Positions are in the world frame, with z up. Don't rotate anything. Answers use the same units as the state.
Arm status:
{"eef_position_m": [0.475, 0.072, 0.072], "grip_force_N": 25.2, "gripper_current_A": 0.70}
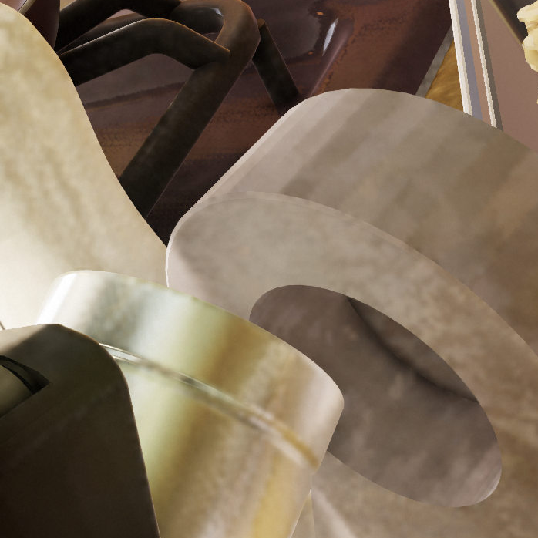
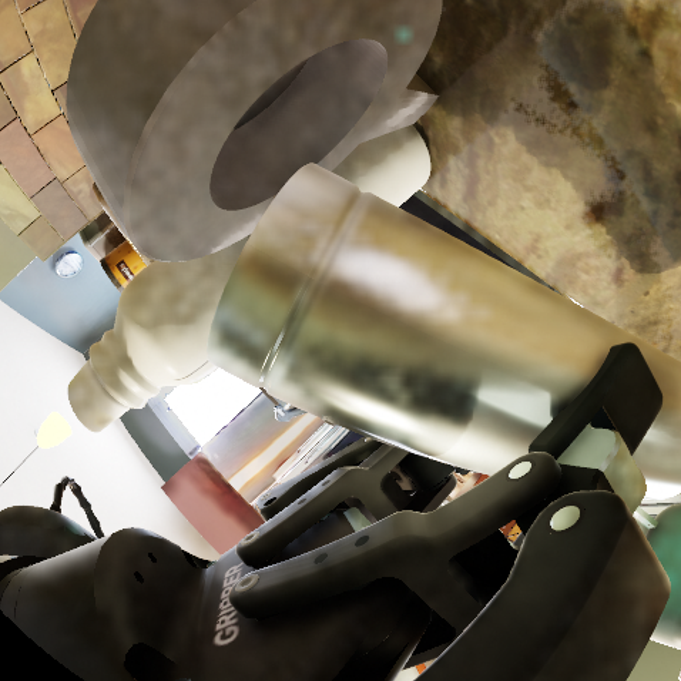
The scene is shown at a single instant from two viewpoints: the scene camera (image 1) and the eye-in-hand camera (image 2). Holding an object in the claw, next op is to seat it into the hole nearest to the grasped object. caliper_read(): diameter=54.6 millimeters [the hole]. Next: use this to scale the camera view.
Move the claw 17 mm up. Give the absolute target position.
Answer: [0.475, 0.072, 0.089]
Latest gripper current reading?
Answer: 0.70 A
